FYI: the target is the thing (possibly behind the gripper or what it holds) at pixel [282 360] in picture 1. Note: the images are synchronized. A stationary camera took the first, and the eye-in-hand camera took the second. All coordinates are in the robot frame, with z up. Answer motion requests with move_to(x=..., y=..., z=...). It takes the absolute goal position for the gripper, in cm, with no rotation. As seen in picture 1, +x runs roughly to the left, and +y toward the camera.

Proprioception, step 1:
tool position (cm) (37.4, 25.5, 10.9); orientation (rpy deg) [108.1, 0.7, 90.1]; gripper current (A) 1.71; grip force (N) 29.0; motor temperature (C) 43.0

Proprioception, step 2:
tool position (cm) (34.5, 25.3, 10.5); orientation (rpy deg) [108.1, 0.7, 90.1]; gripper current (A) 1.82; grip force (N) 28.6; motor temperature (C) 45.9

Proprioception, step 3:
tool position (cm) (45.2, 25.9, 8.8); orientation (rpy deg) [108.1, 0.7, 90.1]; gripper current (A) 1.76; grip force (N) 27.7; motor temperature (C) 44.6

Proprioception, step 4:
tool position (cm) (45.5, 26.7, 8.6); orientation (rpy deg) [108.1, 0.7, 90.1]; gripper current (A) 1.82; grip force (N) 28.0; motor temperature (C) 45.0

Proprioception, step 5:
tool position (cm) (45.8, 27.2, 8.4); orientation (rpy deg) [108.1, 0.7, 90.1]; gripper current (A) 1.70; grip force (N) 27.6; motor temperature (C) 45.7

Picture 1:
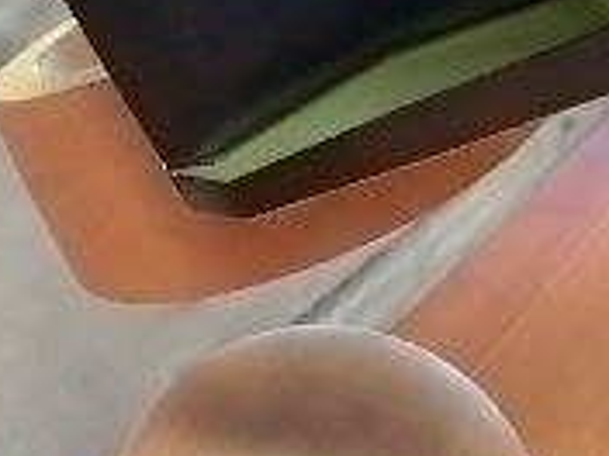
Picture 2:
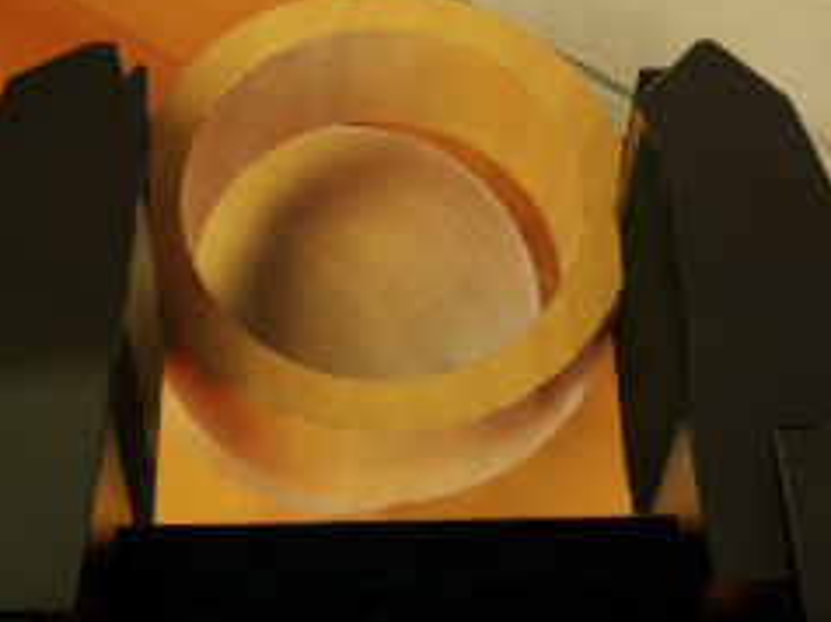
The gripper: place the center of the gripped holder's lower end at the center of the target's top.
move_to(x=46.3, y=27.5, z=6.8)

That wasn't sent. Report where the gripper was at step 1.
(37.4, 25.5, 10.9)
